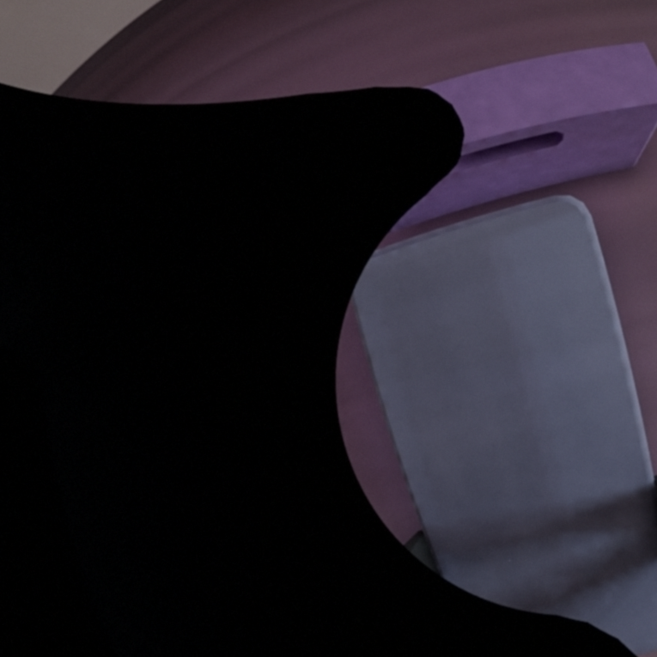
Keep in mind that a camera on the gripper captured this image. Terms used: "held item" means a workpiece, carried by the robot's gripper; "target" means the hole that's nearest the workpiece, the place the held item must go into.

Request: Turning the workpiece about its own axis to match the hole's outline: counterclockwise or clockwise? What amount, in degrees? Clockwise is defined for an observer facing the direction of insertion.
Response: clockwise, 5°
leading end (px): [457, 224]
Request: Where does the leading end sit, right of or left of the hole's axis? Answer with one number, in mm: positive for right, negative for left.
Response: +0.3
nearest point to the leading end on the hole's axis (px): [456, 224]
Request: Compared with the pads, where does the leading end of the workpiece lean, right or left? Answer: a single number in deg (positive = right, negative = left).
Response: +1
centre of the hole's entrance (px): [442, 169]
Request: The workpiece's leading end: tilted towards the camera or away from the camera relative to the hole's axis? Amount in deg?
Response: towards, 4°
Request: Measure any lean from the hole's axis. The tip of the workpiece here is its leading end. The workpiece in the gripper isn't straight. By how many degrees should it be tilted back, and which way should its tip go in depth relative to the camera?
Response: 4°, tip away from the camera
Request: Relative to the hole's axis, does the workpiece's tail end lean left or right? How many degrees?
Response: left, 1°
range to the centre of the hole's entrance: 13.4 cm
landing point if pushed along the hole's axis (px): [442, 168]
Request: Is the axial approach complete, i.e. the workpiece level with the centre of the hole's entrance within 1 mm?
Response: no
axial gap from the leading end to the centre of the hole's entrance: 18.2 mm
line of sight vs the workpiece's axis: 76°
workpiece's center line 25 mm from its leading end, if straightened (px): [481, 308]
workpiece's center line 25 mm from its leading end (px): [480, 309]
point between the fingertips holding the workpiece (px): [540, 520]
